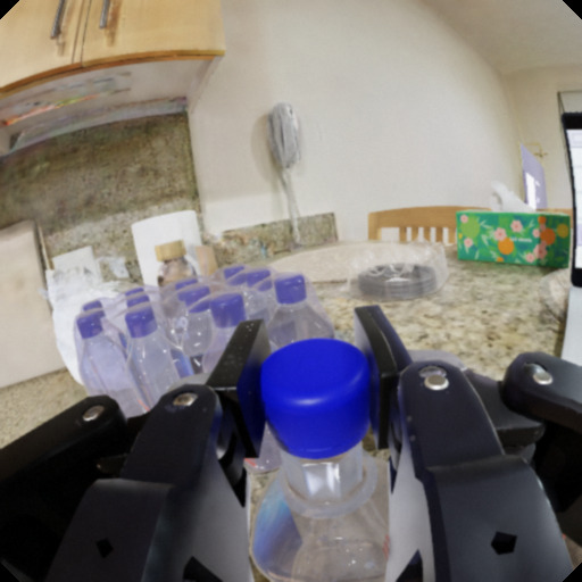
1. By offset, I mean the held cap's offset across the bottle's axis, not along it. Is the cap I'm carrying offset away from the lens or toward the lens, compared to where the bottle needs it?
It's offset away from the lens.

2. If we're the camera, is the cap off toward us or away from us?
away from us

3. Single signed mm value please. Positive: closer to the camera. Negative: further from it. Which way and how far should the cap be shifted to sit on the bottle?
4.9

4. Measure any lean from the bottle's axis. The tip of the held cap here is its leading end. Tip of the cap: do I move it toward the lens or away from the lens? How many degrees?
Toward the lens, 3.1°

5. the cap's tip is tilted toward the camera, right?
no
